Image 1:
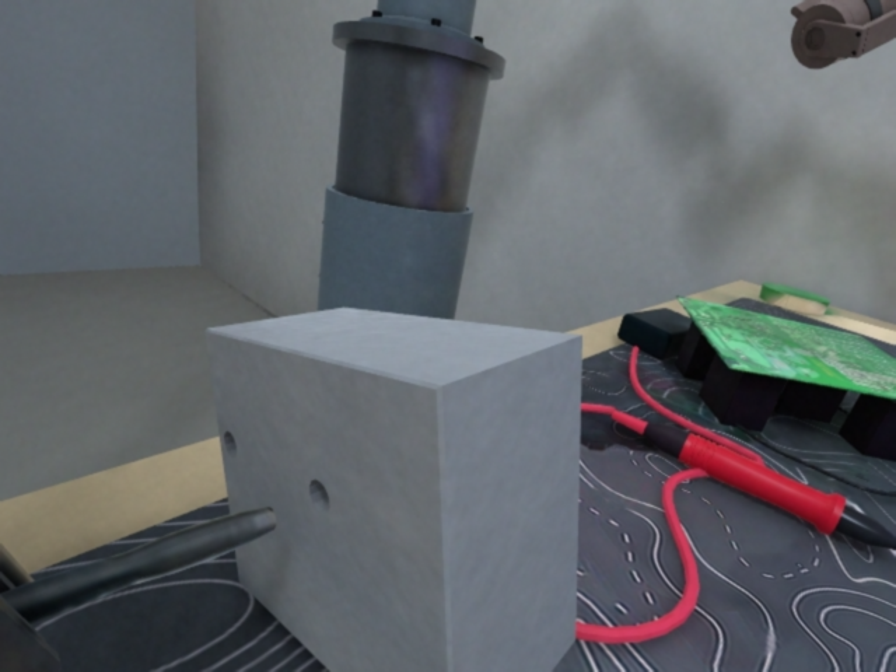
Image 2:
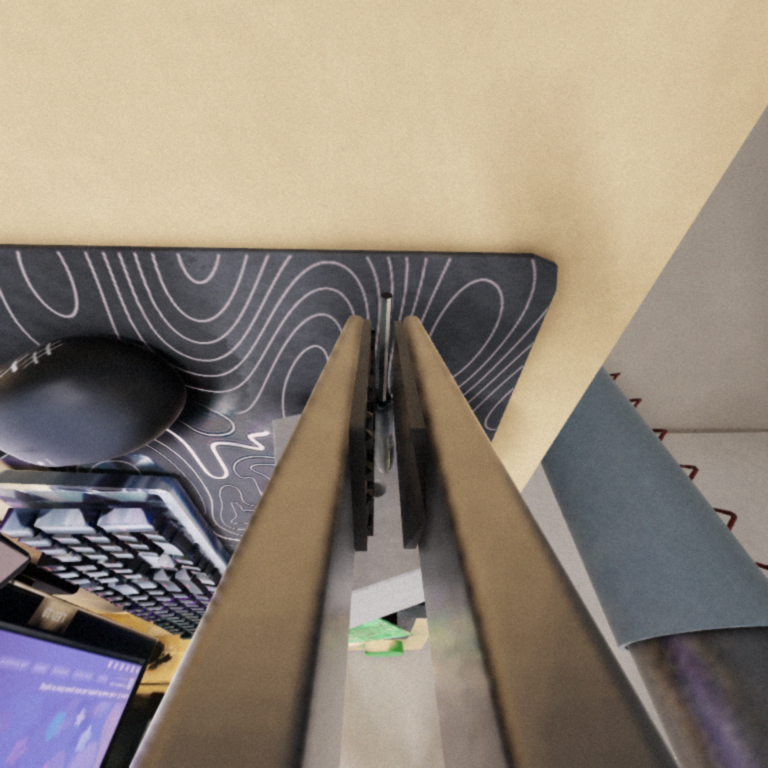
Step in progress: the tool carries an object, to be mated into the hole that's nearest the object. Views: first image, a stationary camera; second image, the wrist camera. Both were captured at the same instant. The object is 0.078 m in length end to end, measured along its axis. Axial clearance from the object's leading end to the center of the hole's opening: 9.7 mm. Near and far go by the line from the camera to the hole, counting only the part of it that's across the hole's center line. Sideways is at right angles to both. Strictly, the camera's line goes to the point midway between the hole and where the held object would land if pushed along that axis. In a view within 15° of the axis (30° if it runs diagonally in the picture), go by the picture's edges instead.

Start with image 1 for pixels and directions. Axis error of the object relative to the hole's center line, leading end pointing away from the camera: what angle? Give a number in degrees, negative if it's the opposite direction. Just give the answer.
6
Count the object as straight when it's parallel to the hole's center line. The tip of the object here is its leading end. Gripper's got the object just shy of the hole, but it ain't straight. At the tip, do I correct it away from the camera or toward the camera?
Toward
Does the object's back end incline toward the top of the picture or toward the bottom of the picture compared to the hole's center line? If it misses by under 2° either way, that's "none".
Up
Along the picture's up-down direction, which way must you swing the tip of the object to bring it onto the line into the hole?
Upward
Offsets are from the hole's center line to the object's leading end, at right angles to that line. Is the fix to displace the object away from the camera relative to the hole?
No
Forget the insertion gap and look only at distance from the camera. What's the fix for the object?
Move it toward the camera.
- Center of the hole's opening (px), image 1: (319, 496)
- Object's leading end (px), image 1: (270, 518)
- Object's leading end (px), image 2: (384, 467)
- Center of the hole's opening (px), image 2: (376, 487)
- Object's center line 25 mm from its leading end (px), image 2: (384, 435)
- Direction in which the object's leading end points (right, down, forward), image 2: [0.00, 0.61, 0.79]
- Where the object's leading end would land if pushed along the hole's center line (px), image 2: (384, 480)
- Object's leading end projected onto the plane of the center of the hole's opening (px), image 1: (310, 499)
